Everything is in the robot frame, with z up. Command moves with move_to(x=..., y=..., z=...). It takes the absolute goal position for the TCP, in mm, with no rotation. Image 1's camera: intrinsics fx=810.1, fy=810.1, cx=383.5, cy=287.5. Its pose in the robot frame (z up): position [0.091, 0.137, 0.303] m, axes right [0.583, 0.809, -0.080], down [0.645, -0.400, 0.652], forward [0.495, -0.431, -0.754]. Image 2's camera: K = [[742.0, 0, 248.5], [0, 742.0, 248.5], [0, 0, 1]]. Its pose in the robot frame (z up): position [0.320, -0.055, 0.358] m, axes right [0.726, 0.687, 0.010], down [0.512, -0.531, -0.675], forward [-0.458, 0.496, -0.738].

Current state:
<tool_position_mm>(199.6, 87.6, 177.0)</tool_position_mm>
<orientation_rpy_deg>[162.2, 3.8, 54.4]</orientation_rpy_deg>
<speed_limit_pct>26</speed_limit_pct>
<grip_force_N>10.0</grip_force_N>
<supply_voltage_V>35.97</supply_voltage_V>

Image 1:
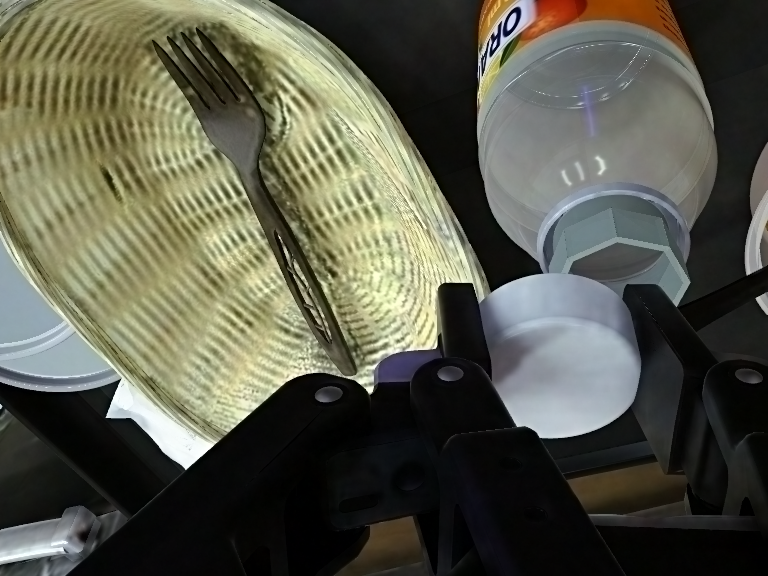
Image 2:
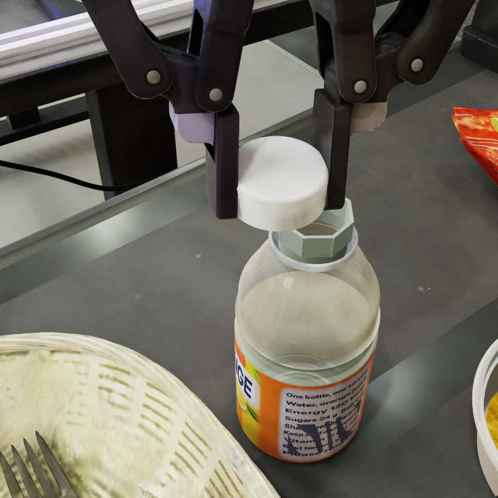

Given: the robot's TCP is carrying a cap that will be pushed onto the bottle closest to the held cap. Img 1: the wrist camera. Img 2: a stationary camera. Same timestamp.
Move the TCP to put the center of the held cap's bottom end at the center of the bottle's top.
move_to(x=206.6, y=102.1, z=164.6)
